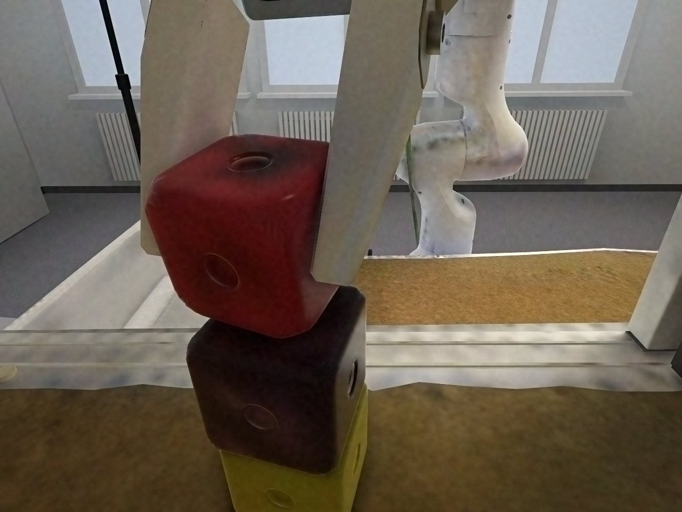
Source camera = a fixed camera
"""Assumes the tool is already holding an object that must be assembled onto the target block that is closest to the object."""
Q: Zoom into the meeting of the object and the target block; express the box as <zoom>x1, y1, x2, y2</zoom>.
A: <zoom>80, 110, 460, 490</zoom>
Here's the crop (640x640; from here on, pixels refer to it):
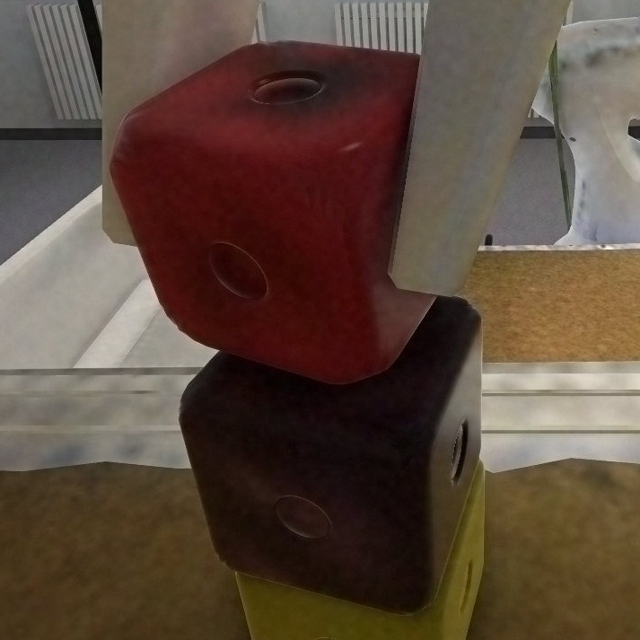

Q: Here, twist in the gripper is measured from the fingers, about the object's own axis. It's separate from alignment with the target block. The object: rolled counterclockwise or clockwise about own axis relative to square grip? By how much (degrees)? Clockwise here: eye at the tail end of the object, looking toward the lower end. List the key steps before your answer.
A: Across its lower end, its midline runs from (239, 273) to (427, 321)
Square in the fingers, that would run from (233, 280) to (431, 312)
So it's rolled about 6° clockwise
Answer: Clockwise, 6 deg

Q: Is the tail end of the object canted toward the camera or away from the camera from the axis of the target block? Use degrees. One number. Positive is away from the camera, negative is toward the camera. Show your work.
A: If it were straight, the object would be seen about 57° from end-on
It's seen about 51° from end-on
Its tail end leans 57 - 51 = 6° toward the camera, so its lower end points away from the camera
Answer: -6

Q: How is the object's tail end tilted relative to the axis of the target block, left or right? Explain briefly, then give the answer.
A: Lower end at (328, 296)
30 mm back along its center line: (291, 109)
If it were straight, that would be at (307, 98)
The difference has a component of 16.9 px left
At about 8.14 px/mm, that's 16.9 / 8.14 = 2.1 mm
Its tail end leans asin(2.1 / 30) = 4° that way, so its lower end points right
Answer: Left

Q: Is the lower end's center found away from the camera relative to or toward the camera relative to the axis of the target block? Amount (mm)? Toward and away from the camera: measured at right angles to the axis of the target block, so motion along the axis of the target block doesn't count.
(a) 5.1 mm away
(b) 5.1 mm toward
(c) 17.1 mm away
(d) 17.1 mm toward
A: a

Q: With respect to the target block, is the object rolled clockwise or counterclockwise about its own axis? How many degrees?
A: Clockwise, 8 deg

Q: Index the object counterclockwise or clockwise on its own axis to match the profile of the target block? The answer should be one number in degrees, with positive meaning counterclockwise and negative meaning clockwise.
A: 8
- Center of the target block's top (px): (342, 338)
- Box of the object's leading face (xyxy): [169, 219, 468, 405]
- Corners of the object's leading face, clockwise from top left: (169, 341), (296, 219), (468, 255), (373, 405)
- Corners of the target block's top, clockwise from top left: (290, 265), (480, 294), (417, 444), (172, 394)
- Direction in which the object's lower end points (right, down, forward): [0.05, 0.81, 0.59]
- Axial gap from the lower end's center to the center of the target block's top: 4.3 mm
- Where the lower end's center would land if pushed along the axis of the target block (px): (330, 319)
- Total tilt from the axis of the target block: 7 deg
